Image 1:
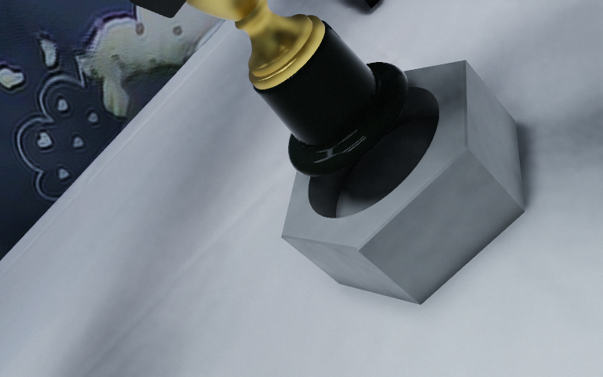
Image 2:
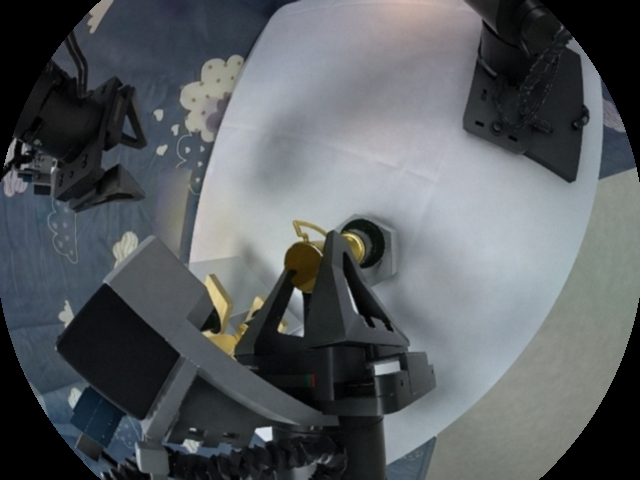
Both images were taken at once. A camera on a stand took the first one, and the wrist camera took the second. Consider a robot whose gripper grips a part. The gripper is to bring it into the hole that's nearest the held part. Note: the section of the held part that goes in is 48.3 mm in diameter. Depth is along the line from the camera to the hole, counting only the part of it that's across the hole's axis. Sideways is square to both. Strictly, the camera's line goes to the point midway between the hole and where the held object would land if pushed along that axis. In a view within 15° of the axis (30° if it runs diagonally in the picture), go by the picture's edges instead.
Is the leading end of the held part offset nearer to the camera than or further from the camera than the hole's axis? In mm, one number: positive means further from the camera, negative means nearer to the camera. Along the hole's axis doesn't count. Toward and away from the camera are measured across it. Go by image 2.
-10
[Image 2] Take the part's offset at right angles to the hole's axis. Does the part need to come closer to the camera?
No.
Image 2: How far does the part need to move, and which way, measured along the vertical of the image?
9 mm toward the bottom
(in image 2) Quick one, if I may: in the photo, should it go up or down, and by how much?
Down, 9 mm
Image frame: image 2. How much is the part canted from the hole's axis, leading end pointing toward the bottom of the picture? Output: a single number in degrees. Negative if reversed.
-4.1
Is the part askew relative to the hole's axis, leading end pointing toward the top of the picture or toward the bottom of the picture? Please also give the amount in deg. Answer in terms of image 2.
4.1 degrees up
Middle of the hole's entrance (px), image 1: (369, 150)
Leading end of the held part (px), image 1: (346, 119)
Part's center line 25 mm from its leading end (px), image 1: (300, 68)
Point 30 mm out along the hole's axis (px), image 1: (308, 89)
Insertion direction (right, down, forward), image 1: [0.67, 0.58, 0.46]
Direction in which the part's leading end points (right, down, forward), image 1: [0.62, 0.59, 0.52]
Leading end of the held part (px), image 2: (361, 243)
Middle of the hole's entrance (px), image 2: (356, 254)
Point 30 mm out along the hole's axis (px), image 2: (344, 258)
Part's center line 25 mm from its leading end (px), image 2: (351, 248)
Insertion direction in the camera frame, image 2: [0.53, -0.06, 0.85]
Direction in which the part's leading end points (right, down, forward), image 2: [0.51, -0.13, 0.85]
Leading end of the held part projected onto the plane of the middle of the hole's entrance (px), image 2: (363, 243)
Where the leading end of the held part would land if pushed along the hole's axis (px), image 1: (359, 132)
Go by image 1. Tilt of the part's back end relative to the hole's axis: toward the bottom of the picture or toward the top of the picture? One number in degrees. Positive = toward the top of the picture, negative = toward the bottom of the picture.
2.6
